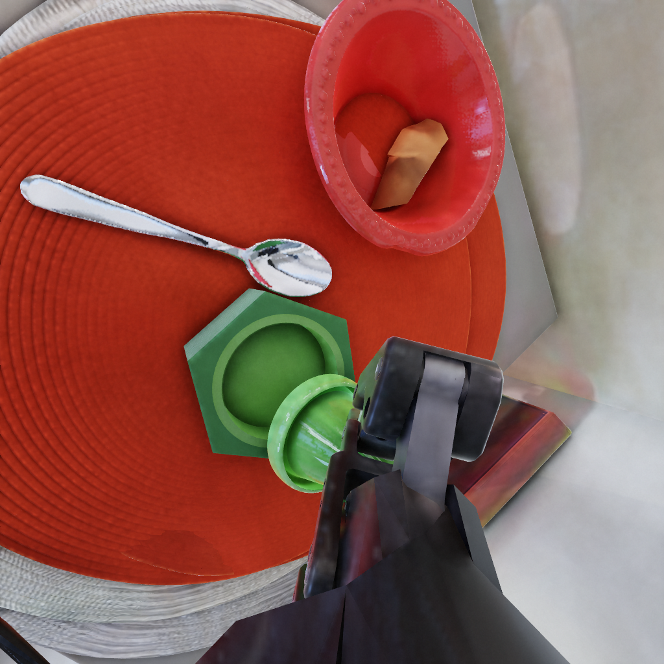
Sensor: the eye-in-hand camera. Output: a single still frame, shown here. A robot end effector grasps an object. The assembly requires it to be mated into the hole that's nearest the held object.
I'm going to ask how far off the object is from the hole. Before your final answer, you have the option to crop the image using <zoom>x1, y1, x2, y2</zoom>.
<zoom>140, 260, 450, 570</zoom>
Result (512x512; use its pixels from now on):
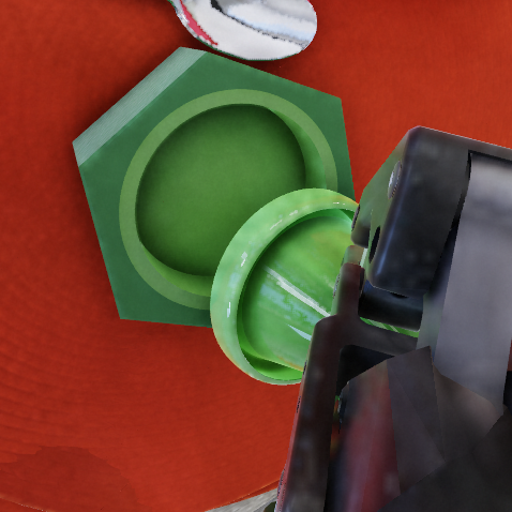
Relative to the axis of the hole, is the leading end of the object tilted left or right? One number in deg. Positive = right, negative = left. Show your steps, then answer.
Leading end at (296, 279)
20 mm back along its center line: (329, 304)
If it were straight, that would be at (321, 304)
The difference has a component of 8.2 px right
At about 2.73 px/mm, that's 8.2 / 2.73 = 3.0 mm
Its back end leans asin(3.0 / 20) = 9° that way, so its leading end points left
Final answer: -9
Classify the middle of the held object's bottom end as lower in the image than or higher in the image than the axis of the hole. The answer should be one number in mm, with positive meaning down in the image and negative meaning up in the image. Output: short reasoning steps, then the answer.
Leading end at (296, 279), hole at (237, 202)
Gap along the axis ≈ 10.6 mm
Pushed straight in, it lands at (285, 268)
Its miss has a component of 74.3 px down in the image
Scale that way ≈ 2.55 px/mm
Offset = 74.3 / 2.55 = 29.1 mm
Final answer: +29.1
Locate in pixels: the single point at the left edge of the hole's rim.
(134, 217)
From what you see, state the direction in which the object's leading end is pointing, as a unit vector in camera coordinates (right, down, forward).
[-0.57, -0.18, 0.80]
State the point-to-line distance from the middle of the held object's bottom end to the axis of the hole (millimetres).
34.4
